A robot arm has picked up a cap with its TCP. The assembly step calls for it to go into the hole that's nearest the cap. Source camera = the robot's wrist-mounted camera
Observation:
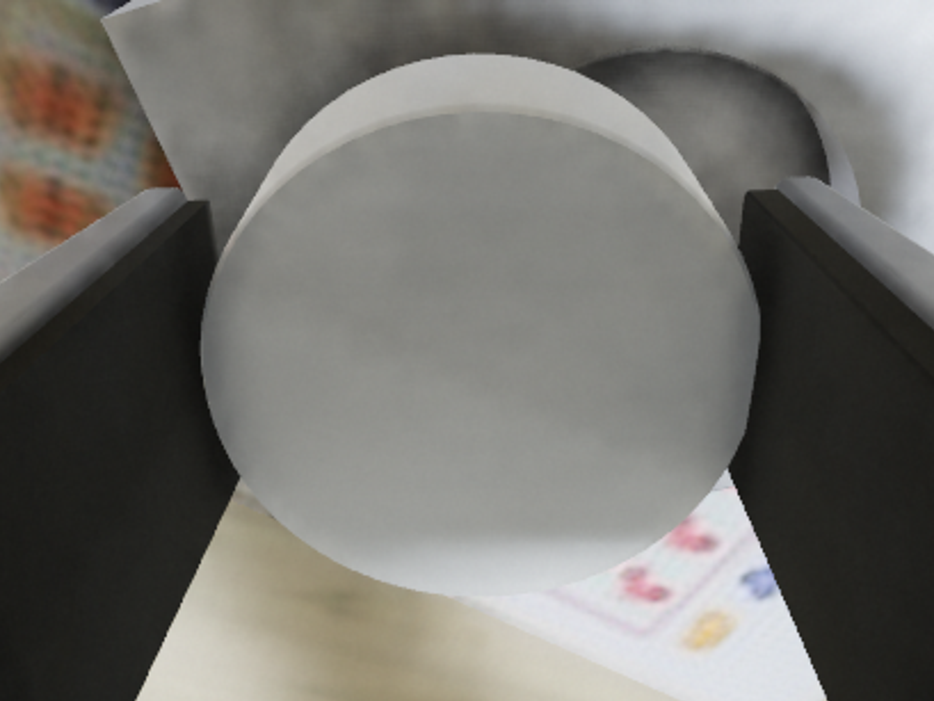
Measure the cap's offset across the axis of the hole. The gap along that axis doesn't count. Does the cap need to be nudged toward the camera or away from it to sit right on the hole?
Away from it

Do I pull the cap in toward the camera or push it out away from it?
Push it out away from the camera, 8 mm.

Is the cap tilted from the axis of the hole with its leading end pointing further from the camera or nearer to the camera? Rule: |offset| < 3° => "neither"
neither

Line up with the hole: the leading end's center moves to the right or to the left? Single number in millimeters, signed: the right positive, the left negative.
19

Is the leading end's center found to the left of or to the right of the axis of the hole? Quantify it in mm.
Left, 19 mm

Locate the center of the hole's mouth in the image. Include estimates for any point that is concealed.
(643, 274)

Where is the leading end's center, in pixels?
(481, 304)

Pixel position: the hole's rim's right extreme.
(861, 228)

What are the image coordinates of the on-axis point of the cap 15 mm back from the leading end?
(482, 371)

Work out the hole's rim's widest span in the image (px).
443 px

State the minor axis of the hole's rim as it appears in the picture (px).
389 px

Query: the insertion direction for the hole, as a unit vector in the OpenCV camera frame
[-0.02, -0.57, 0.82]

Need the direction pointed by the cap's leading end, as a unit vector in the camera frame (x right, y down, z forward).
[-0.02, -0.55, 0.83]

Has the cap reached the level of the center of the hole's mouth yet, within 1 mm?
No

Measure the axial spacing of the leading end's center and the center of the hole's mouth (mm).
15 mm

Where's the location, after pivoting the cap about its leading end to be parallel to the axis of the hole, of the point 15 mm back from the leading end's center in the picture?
(483, 374)

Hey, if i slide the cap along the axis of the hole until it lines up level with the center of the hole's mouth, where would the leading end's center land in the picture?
(480, 249)

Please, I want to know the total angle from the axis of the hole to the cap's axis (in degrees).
1°
